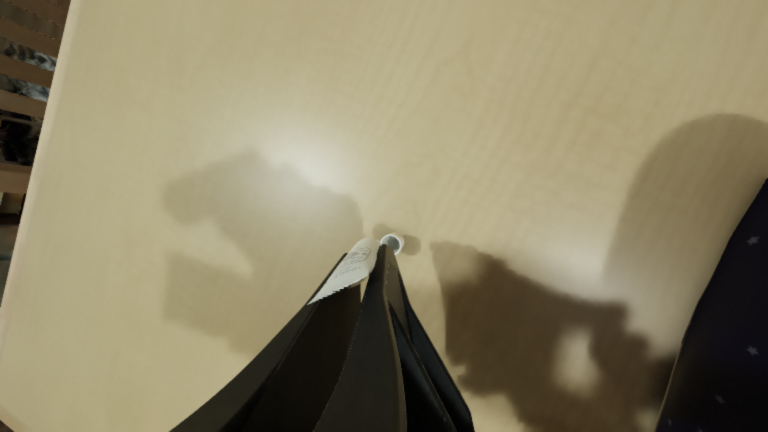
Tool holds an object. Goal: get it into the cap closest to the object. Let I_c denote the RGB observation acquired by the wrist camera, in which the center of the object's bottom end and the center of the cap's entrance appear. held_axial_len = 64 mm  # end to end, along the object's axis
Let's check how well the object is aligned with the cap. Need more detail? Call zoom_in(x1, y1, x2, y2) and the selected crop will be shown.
zoom_in(330, 180, 430, 280)
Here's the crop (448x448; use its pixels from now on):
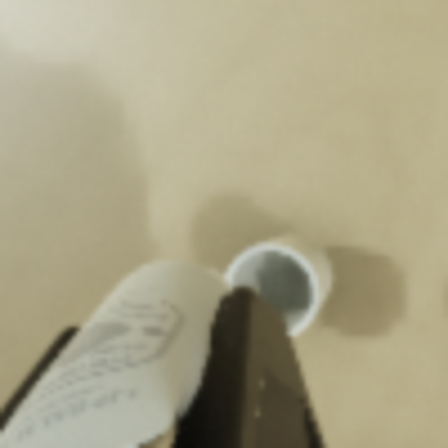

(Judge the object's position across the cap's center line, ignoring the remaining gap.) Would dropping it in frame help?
Yes

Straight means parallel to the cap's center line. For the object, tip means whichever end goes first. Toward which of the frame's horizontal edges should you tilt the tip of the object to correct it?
Toward the bottom edge
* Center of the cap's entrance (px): (271, 292)
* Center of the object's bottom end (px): (205, 291)
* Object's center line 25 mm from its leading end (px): (155, 348)
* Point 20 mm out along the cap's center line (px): (244, 314)
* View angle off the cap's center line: 14°
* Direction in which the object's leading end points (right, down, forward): [0.19, -0.14, 0.97]
